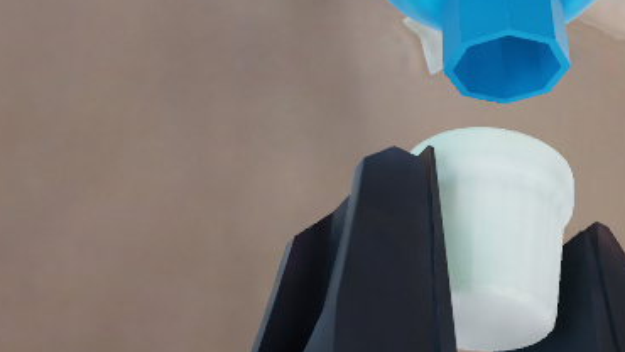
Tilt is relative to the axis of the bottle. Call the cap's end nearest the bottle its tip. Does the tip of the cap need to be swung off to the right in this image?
No.
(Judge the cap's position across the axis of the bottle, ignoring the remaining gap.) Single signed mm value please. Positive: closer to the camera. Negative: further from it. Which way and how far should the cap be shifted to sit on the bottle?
1.6
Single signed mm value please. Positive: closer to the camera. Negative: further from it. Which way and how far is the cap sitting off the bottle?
-1.6
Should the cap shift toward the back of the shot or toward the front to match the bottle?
Toward the front
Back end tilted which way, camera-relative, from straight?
Toward the camera.
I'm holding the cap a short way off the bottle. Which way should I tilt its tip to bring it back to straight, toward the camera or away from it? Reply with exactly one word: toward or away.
toward
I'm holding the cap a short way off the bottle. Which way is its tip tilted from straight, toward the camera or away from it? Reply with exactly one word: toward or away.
away
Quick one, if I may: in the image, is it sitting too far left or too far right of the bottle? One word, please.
left
